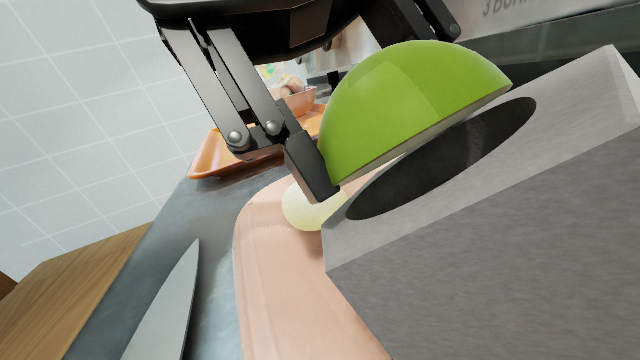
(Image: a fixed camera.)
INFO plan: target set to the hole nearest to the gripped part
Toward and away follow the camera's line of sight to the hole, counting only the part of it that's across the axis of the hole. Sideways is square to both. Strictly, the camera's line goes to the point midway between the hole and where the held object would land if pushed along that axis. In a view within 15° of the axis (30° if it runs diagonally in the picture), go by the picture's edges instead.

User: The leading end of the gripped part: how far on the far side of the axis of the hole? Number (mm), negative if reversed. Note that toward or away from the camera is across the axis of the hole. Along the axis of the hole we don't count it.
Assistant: 0
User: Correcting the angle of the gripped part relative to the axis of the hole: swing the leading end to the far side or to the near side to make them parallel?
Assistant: far side
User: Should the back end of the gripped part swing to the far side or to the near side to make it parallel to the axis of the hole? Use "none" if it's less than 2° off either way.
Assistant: near side
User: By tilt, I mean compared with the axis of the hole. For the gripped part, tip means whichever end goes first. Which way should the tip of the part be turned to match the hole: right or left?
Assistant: Right
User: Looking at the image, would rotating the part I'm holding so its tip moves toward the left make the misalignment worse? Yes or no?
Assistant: Yes
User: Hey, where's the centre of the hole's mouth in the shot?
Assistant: (417, 164)
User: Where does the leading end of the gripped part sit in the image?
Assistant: (403, 150)
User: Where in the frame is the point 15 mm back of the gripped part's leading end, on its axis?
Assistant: (379, 110)
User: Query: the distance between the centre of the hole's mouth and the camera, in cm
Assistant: 7.1 cm
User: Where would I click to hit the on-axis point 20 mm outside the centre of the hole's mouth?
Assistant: (377, 113)
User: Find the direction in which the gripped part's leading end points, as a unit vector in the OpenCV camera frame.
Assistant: [0.48, 0.87, -0.12]
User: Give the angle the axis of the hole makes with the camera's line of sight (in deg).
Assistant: 78
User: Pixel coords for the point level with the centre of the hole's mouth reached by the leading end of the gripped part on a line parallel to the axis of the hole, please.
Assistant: (415, 165)
